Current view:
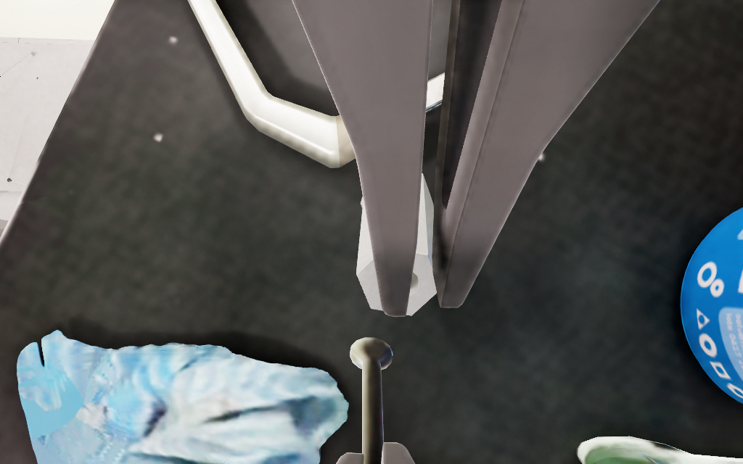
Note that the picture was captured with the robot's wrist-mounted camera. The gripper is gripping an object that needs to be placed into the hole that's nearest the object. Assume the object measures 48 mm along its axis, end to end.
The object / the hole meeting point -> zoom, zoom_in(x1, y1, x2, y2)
zoom_in(200, 124, 540, 464)
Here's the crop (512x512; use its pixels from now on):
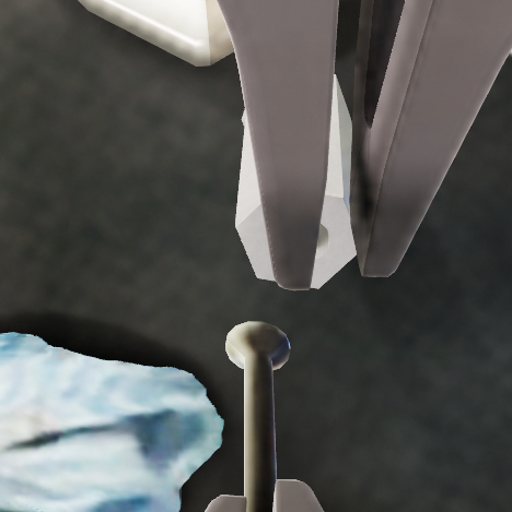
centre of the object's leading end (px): (258, 342)
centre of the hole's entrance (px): (299, 238)
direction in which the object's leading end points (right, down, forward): [0.02, -0.47, 0.88]
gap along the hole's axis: 28 mm
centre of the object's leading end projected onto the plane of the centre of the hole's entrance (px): (264, 223)
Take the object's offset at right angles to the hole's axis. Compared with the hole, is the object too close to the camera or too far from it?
Too close
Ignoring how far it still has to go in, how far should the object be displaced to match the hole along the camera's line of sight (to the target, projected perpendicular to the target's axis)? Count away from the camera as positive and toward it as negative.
+3 mm
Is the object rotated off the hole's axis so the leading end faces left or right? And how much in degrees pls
1° left
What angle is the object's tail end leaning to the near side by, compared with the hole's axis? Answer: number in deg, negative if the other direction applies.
1
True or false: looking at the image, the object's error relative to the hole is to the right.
False
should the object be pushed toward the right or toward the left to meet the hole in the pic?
toward the right
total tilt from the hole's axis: 1°
